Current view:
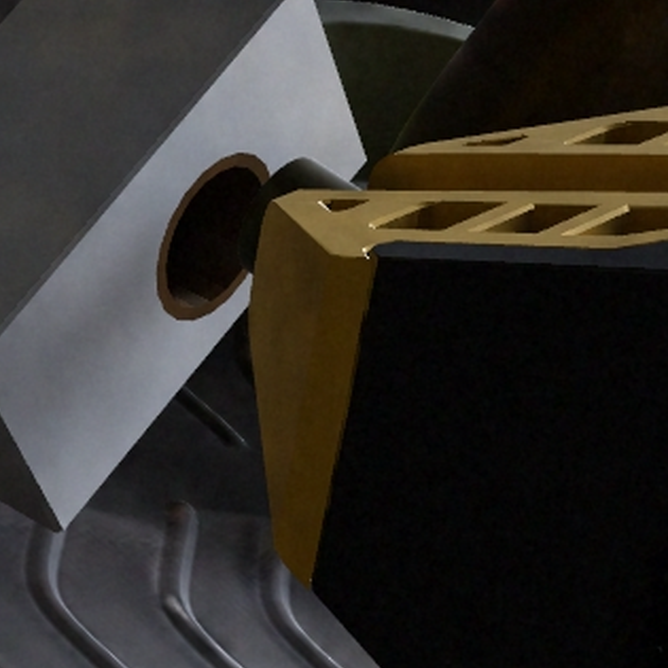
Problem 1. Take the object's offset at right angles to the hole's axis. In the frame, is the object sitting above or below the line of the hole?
Above
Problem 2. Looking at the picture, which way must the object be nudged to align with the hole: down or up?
Down
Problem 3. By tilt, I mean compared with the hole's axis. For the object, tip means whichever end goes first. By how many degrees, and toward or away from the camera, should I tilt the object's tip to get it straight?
3 degrees, away from the camera.
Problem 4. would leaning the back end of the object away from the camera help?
no
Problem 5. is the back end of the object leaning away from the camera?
yes
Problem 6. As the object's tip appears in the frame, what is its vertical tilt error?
Tip tilted up
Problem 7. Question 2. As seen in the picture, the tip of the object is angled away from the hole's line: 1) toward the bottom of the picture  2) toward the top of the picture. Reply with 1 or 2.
2
